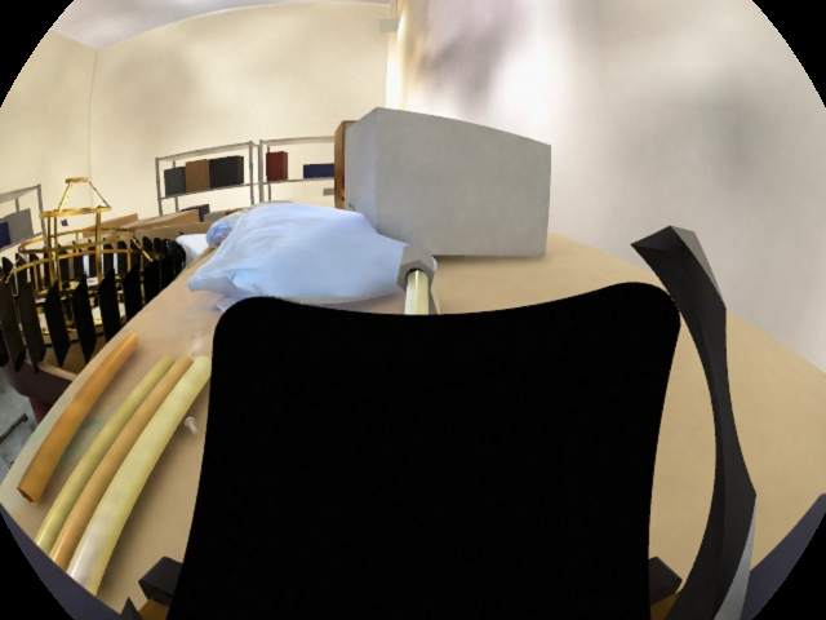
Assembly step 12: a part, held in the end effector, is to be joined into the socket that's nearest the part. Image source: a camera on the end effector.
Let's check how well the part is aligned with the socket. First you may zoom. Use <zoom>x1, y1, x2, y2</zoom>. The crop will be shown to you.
<zoom>350, 220, 480, 350</zoom>
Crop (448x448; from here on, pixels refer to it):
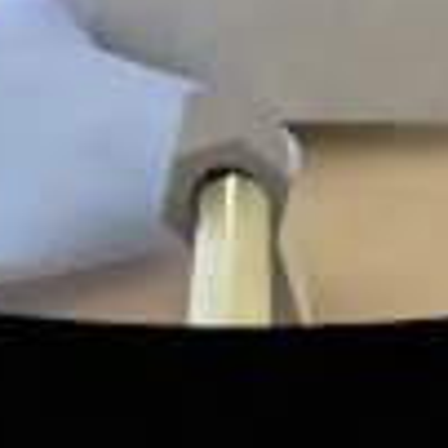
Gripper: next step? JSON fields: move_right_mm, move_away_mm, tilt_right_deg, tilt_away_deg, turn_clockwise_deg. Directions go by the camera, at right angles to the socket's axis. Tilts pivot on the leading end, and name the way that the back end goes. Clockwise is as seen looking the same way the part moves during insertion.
{"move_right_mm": -1.6, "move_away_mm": -0.1, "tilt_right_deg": 1, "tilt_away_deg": -9, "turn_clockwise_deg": 0}
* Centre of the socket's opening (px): (225,202)
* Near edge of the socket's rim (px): (226,166)
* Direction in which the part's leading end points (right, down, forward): [0.03, -0.55, 0.83]
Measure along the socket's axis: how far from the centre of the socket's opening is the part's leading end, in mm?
Can't tell exactly from this far: roughly 0 to 10 mm. A closer look would help.
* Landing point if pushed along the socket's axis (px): (234,203)
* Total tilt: 9.2°
